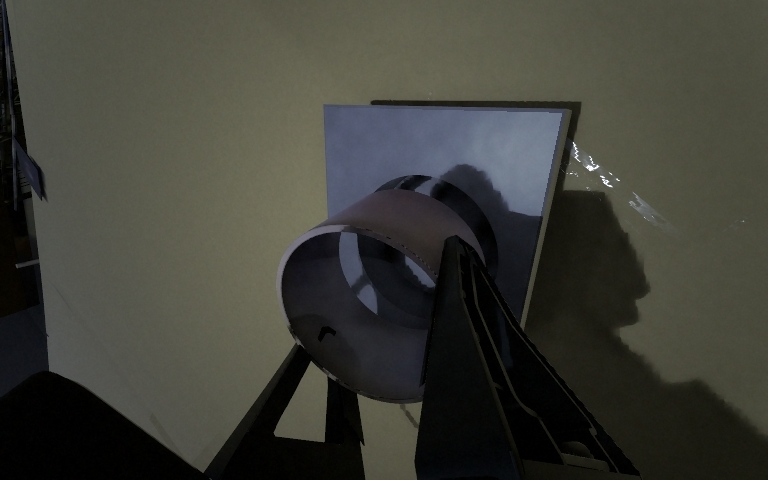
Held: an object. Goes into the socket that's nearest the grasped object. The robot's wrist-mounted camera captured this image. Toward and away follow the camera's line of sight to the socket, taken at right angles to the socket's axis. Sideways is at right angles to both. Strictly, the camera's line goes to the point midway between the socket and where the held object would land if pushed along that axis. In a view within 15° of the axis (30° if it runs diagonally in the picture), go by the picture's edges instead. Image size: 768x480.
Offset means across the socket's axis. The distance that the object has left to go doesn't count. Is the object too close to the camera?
No.
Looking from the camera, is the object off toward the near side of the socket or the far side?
Far side
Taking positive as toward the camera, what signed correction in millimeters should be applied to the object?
+4.1 mm
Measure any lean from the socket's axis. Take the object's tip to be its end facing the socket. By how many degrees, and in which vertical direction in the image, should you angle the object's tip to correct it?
7° down
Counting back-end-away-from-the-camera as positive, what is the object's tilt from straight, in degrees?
-2 degrees
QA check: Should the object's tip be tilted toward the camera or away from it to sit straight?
The tip should be tilted 2° toward the camera.
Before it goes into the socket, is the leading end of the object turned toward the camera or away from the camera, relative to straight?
away
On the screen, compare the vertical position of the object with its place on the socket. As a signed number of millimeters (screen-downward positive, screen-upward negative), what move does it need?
-1.0 mm
